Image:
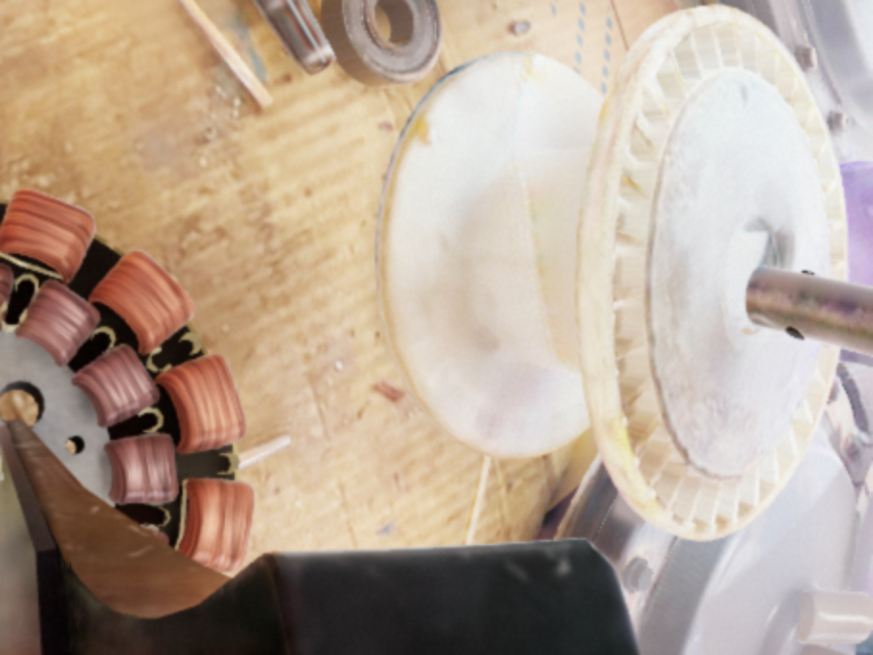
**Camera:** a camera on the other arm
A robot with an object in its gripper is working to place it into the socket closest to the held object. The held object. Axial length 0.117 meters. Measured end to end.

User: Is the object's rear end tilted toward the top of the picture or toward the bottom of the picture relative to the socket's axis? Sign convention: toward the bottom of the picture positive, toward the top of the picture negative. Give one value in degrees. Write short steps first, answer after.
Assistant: Leading end at (759, 295)
30 mm back along its center line: (857, 317)
If it were straight, that would be at (860, 309)
The difference has a component of 8.8 px toward the bottom of the picture
At about 4.82 px/mm, that's 8.8 / 4.82 = 1.8 mm
Its rear end leans asin(1.8 / 30) = 3° that way, so its leading end points toward the top of the picture
=> 3

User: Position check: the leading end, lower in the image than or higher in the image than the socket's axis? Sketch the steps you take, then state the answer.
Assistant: Leading end at (759, 295), socket at (753, 277)
Gap along the axis ≈ 3.5 mm
Pushed straight in, it lands at (747, 293)
Its miss has a component of 17.0 px toward the bottom of the picture
Scale that way ≈ 4.29 px/mm
Offset = 17.0 / 4.29 = 4.0 mm
=> Lower
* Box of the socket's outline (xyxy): [726, 218, 778, 335]
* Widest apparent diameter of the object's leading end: 60 px
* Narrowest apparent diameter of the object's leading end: 28 px
